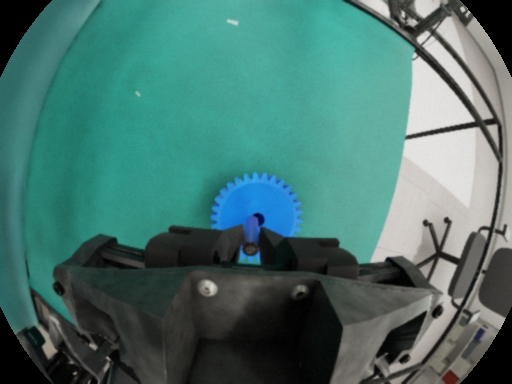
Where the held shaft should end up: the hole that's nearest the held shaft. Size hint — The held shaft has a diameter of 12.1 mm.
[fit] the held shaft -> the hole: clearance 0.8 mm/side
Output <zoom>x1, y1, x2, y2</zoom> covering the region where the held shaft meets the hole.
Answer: <zoom>200, 170, 300, 270</zoom>
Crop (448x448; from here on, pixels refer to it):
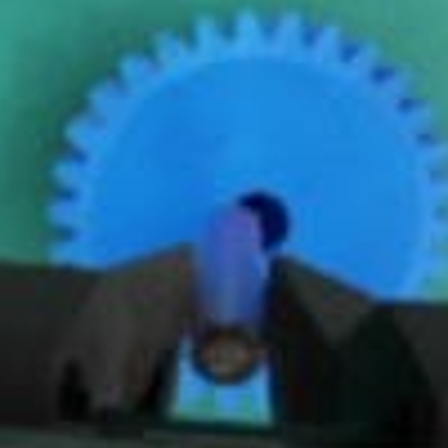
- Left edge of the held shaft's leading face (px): (203,228)
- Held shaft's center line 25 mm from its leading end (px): (229,279)
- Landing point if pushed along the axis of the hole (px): (229,215)
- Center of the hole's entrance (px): (257,223)
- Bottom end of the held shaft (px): (232,229)
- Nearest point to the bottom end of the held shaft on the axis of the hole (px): (262,238)

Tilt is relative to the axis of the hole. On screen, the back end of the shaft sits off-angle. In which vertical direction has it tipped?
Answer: Down
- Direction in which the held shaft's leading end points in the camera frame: [0.00, -0.23, 0.97]
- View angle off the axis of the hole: 13°

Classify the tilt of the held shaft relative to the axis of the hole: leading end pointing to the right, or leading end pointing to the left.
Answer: Right

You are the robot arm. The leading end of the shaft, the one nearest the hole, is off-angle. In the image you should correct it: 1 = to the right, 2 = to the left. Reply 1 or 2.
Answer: 2
